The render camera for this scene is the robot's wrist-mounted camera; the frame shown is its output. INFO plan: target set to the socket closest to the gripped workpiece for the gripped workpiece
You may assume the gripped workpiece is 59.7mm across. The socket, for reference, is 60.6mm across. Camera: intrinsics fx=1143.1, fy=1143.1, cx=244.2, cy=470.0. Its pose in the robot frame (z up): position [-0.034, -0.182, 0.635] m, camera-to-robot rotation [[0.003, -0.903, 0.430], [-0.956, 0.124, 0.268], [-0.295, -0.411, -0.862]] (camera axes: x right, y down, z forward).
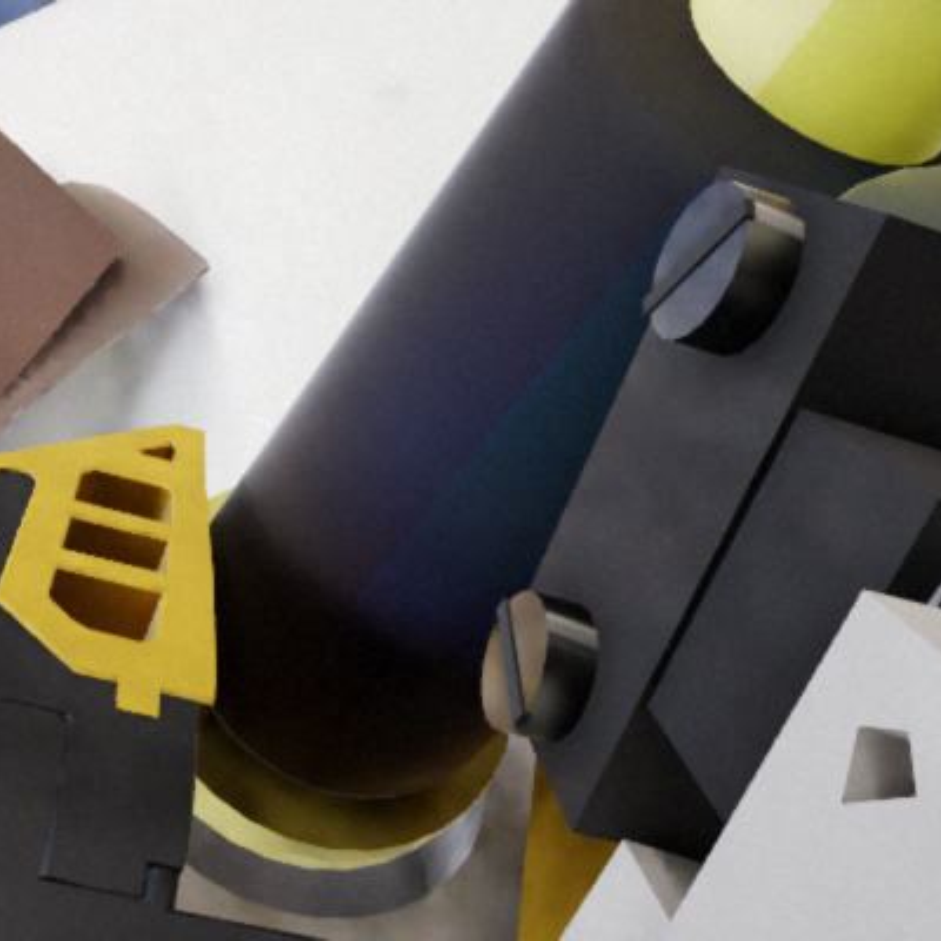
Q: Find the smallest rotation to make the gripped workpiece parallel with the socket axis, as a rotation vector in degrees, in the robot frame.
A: [-3, 15, 11]
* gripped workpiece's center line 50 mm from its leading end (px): (450, 504)
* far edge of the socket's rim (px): (344, 627)
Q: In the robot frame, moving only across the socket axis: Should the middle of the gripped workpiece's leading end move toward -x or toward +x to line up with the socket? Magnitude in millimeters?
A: -x, 1 mm
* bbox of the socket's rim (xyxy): [116, 612, 483, 918]
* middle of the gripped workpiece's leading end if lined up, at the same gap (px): (327, 678)
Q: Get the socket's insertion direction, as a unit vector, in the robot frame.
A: [-0.45, 0.45, -0.77]
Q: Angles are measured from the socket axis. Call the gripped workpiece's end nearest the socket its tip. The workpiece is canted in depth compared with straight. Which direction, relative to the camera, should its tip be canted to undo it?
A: Toward the camera
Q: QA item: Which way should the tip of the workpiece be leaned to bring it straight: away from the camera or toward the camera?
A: The tip should be leaned 15.8° toward the camera.
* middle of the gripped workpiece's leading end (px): (311, 670)
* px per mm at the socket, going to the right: 6.2
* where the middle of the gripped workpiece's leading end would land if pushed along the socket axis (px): (287, 738)
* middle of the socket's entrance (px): (302, 746)
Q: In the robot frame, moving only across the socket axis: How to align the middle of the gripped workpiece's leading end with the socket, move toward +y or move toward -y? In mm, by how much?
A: -y, 2 mm
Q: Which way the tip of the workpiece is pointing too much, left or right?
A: It points too much to the left.
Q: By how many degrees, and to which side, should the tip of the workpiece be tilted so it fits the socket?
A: 10.5° to the right
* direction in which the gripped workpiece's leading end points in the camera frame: [-0.29, 0.54, 0.79]
